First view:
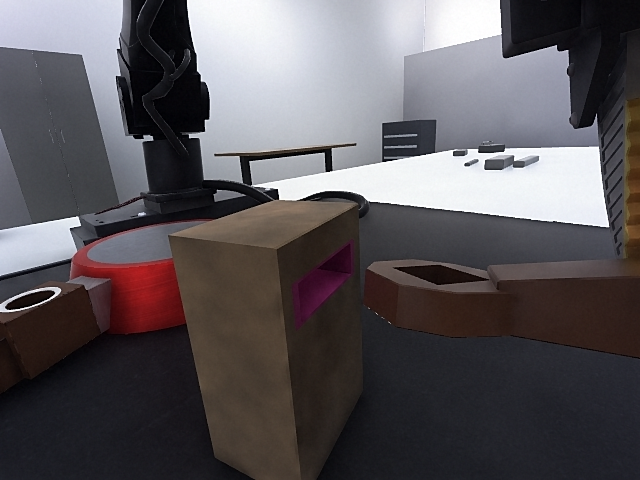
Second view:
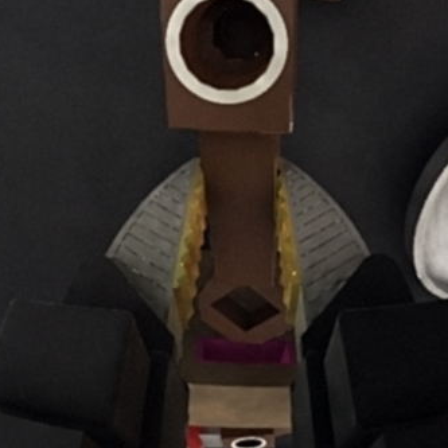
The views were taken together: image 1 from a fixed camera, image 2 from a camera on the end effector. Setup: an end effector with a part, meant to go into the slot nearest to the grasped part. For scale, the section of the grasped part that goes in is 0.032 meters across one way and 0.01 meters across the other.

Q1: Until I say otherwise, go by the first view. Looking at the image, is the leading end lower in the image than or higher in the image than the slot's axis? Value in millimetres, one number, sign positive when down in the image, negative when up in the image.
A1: -0.5
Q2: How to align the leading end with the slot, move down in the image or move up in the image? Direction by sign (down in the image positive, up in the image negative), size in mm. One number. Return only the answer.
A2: 0.5
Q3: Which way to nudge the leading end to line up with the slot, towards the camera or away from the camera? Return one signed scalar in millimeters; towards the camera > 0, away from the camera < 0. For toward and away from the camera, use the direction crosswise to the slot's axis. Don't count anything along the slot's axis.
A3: 0.6
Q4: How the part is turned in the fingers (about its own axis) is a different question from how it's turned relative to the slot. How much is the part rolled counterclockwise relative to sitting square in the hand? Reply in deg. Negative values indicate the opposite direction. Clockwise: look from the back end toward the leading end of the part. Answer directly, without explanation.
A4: -9
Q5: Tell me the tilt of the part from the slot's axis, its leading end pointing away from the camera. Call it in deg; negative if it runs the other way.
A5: -7
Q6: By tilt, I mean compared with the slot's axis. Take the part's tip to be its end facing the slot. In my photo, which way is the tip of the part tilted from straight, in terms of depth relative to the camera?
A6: Toward the camera
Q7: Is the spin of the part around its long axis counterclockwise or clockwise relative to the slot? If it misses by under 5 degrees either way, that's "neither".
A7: Clockwise
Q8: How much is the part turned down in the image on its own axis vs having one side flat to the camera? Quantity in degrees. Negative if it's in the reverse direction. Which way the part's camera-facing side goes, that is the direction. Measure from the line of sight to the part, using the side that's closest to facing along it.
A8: 16
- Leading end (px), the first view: (368, 282)
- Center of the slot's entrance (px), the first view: (329, 277)
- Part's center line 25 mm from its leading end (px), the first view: (466, 296)
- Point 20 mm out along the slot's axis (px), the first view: (396, 288)
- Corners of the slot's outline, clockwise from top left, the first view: (297, 283), (350, 242), (351, 273), (301, 322)
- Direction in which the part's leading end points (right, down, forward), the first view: [-0.93, -0.10, 0.35]
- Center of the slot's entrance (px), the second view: (246, 351)
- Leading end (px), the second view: (247, 333)
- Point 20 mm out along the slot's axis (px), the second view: (252, 318)
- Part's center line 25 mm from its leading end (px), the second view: (247, 283)
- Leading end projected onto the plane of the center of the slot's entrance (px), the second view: (244, 351)
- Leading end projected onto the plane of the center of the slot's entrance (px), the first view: (330, 276)
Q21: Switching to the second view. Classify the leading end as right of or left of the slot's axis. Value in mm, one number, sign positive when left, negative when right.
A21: 0.7
